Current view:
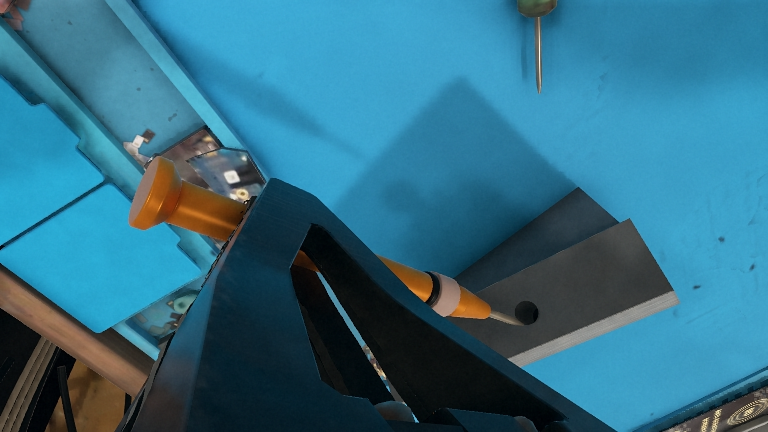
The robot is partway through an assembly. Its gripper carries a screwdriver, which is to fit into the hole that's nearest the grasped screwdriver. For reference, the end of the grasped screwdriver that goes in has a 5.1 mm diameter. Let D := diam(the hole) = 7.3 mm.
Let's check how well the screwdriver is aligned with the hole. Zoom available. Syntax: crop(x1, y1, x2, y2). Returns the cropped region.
crop(460, 280, 560, 380)
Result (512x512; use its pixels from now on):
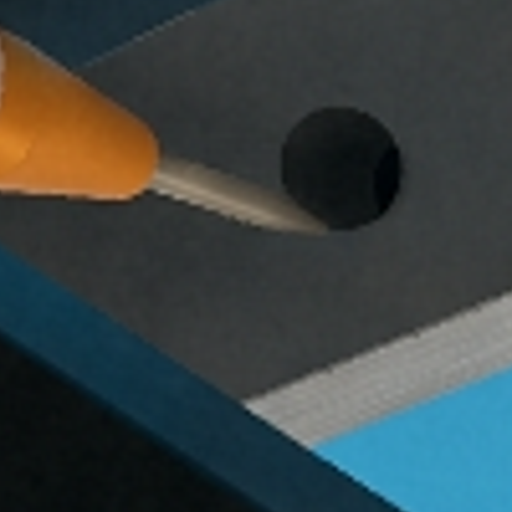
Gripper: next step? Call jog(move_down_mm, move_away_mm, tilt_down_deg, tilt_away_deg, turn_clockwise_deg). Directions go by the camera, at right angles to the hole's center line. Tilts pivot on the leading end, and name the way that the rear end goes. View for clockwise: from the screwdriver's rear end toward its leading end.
jog(-3.7, 0.0, 6, -19, 0)
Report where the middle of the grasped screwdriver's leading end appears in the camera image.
x=322, y=228
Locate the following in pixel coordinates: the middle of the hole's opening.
x=340, y=167
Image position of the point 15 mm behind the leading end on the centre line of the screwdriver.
x=162, y=171
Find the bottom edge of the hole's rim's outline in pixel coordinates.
x=331, y=229
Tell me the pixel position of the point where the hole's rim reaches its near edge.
x=401, y=178
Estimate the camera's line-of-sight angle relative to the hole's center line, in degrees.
17
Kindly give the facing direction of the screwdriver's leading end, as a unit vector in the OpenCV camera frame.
[0.75, 0.34, 0.57]
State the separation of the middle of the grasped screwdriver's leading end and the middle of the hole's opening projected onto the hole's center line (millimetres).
1.8
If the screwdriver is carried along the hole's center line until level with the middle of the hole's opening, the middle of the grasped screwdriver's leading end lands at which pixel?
x=331, y=229
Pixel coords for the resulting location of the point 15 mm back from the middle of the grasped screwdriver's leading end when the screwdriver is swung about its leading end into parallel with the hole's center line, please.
x=238, y=216
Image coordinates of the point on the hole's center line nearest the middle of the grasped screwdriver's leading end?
x=331, y=165
